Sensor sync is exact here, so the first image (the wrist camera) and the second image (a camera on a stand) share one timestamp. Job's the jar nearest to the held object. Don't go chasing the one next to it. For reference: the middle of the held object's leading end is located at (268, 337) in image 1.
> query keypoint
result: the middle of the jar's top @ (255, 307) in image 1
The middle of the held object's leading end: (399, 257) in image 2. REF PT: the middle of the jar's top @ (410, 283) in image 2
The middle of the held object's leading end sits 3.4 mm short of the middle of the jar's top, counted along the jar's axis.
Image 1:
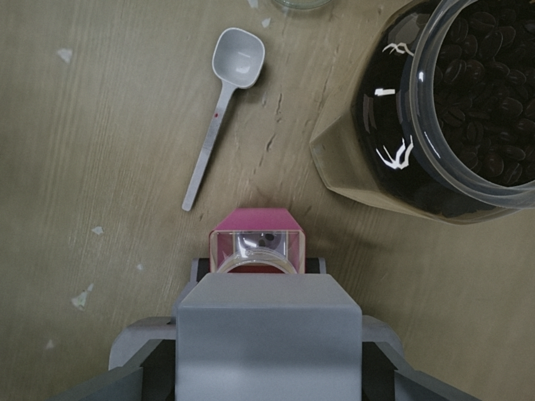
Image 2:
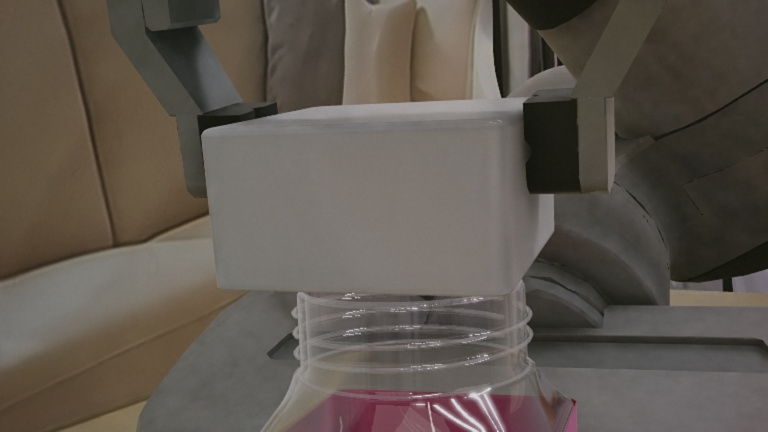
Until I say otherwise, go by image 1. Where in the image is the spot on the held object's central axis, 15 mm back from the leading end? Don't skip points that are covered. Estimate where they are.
(268, 363)

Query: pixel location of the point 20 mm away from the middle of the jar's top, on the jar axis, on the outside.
(253, 340)

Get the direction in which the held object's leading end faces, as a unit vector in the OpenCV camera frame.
[0.00, 0.01, 1.00]

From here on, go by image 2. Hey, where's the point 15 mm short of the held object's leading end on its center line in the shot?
(395, 184)

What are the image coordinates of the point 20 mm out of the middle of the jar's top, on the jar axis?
(405, 177)

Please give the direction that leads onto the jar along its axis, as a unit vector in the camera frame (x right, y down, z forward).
[0.05, 1.00, 0.08]

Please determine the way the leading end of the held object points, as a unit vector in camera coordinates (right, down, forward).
[0.06, 0.98, 0.18]

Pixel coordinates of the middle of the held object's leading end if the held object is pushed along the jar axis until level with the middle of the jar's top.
(400, 274)

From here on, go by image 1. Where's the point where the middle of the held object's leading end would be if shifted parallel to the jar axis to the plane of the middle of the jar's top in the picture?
(267, 331)

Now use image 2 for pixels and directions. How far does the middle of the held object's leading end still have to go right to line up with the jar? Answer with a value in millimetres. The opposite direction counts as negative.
1.8

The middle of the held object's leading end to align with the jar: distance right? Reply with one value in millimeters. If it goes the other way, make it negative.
1.8

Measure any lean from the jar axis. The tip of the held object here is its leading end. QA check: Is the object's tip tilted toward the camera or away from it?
The tip is tilted 6° away from the camera.

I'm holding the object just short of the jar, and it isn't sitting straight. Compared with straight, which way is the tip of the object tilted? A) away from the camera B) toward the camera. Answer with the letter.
A

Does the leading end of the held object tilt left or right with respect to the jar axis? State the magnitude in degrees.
1° right

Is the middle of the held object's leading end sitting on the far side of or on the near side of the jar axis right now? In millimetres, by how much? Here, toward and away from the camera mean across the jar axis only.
12.6 mm to the far side

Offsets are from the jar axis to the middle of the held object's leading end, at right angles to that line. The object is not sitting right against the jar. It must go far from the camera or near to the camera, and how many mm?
Near to the camera, by 12.6 mm.
